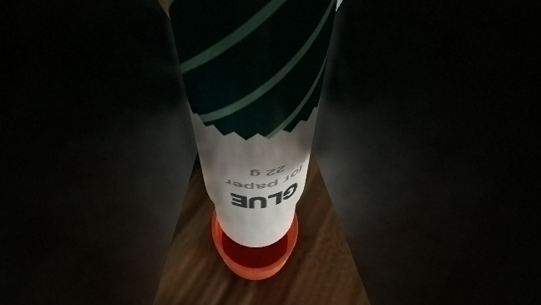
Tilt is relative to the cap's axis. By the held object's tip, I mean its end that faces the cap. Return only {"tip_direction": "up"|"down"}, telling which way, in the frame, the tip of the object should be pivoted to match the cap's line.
{"tip_direction": "up"}

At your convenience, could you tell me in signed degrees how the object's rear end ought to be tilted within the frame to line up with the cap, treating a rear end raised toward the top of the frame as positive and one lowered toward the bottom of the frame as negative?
-11°

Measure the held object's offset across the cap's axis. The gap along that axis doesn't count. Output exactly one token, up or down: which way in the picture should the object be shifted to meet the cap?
down
